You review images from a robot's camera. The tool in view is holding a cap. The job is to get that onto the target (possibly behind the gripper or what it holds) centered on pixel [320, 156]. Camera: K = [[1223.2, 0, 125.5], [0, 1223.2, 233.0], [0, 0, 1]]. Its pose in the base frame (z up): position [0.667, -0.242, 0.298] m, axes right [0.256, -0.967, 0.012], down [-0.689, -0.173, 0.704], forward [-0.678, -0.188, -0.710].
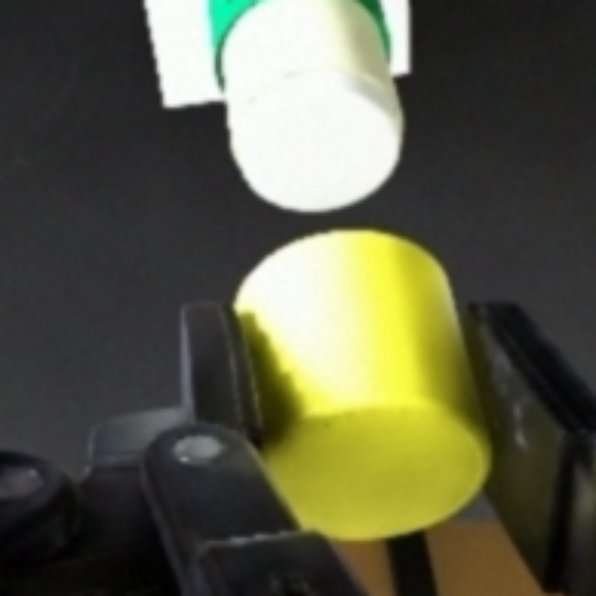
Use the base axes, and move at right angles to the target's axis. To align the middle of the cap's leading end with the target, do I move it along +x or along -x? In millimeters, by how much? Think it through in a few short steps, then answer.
Move right ≈ 1.2 mm, along [0.48, -0.88, 0.00]
Move to the far side ≈ -4.7 mm, along [-0.88, -0.48, 0.00]
x: 1.2 × 0.48 + -4.7 × -0.88 = 4.7 mm
=> +x, 4.7 mm
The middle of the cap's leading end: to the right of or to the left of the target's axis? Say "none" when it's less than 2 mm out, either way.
none
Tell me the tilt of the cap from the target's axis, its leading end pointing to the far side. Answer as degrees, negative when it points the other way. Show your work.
If it were straight, the cap would be seen about 49° from end-on
It's seen about 48° from end-on
Its back end leans 49 - 48 = 1° to the near side, so its leading end points to the far side
=> 1
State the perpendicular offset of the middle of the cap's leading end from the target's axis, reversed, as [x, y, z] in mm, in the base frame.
[4.7, 1.3, 0.0]
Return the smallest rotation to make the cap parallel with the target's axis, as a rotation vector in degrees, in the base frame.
[1, -1, 0]
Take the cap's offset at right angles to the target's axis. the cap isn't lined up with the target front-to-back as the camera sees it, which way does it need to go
forward, toward the camera
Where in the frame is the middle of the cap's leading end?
(341, 307)
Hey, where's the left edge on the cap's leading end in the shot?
(236, 325)
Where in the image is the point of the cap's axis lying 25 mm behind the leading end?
(367, 450)
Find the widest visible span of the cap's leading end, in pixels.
216 px
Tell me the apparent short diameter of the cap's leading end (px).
144 px
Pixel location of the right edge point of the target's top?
(402, 140)
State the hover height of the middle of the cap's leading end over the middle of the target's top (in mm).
27.0 mm
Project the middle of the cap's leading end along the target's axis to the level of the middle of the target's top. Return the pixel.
(317, 179)
